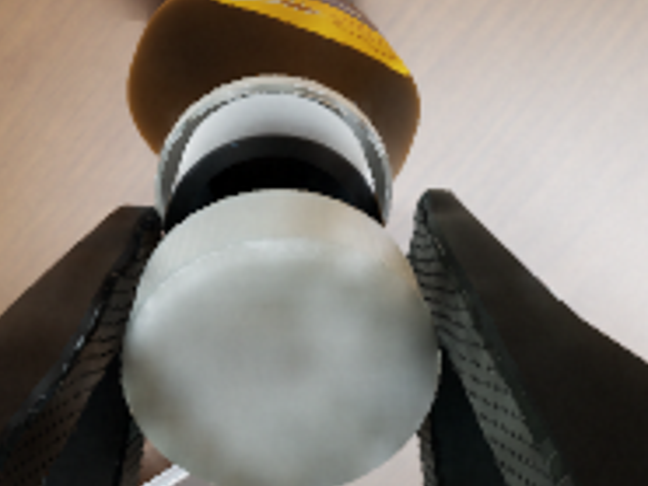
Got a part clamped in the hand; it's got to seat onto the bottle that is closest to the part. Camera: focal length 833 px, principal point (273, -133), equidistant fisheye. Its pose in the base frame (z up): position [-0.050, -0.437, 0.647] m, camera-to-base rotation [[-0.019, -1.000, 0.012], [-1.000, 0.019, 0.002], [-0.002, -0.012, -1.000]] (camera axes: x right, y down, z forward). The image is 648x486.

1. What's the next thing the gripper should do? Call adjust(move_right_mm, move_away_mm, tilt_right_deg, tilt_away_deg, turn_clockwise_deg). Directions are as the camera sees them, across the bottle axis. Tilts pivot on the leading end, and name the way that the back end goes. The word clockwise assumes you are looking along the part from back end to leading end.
adjust(-0.5, -7.2, -1, 4, 0)

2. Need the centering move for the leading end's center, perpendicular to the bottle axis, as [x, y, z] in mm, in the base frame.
[7.2, 0.4, 0.0]

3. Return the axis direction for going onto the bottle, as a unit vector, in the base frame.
[0.00, 0.00, -1.00]

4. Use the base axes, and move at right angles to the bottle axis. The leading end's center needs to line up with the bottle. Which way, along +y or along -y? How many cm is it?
0.0 cm

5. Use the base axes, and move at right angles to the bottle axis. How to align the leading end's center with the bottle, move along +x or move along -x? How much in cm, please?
+x, 0.7 cm
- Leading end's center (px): (278, 319)
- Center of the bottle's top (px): (273, 237)
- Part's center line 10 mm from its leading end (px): (280, 362)
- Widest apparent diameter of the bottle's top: 221 px
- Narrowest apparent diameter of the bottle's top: 193 px
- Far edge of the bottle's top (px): (273, 330)
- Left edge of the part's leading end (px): (135, 317)
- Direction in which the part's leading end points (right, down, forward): [-0.01, 0.09, 1.00]
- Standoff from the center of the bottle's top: 0.6 cm
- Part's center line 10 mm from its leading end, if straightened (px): (278, 369)
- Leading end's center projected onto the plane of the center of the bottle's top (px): (278, 292)
